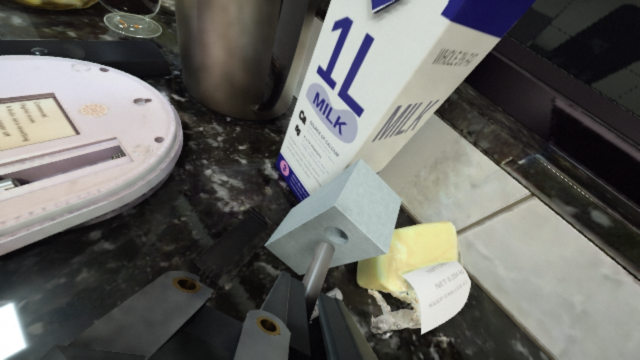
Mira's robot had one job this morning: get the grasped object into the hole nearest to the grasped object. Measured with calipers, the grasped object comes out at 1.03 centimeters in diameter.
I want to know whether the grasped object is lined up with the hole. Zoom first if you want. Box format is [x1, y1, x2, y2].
[270, 180, 400, 310]
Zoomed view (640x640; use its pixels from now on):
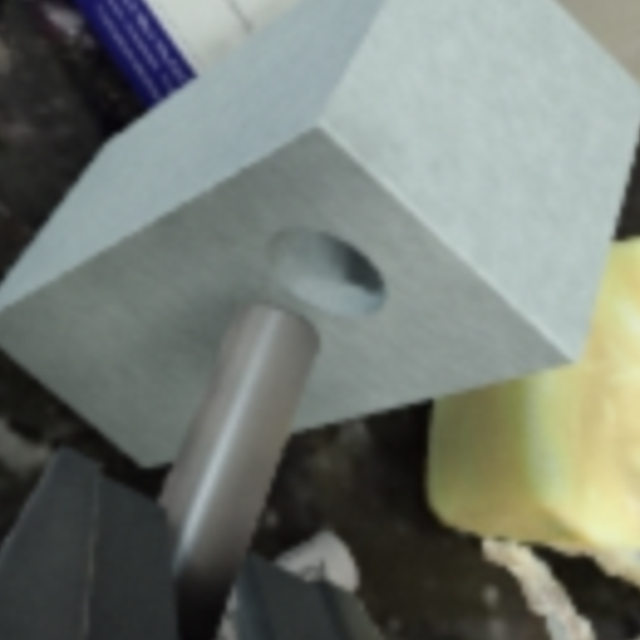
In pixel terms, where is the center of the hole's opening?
[325, 273]
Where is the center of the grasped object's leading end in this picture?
[281, 319]
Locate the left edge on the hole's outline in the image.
[268, 242]
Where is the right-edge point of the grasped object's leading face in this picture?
[322, 337]
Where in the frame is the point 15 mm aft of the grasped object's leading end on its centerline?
[233, 445]
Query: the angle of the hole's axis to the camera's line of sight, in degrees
57
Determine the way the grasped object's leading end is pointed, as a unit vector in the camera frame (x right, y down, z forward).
[0.37, -0.73, 0.58]
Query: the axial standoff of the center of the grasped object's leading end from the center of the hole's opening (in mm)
5
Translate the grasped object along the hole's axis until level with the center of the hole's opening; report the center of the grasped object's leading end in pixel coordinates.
[298, 285]
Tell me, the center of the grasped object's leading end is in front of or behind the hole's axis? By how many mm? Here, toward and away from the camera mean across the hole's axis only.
5 mm behind
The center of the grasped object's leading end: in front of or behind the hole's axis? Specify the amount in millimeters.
5 mm behind
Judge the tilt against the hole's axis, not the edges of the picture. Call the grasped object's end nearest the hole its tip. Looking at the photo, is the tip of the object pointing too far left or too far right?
It's pointing too far left.
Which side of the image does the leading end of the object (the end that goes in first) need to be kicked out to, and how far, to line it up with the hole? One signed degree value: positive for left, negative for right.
-5°
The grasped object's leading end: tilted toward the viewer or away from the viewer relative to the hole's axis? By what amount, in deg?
9 degrees toward
